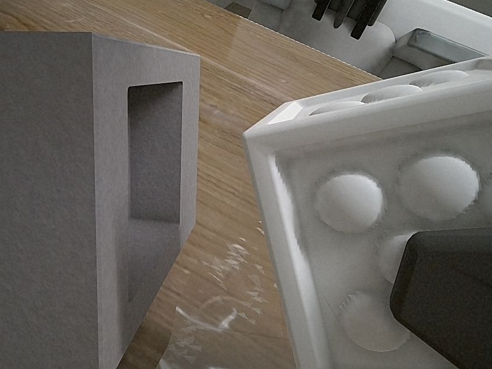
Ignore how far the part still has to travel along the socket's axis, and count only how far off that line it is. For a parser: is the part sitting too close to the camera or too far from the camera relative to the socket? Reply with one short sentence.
It is too close to the camera.
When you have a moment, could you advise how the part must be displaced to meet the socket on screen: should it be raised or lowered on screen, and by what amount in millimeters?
Raised, 9.6 mm
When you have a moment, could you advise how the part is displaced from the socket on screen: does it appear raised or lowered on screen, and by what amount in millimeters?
Lowered, 9.6 mm
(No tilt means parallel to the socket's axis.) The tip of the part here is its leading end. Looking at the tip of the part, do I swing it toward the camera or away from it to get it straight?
Toward
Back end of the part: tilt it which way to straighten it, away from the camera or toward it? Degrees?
Away from the camera, 13°
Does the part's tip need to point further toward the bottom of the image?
No
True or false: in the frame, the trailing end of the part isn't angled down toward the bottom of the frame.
True
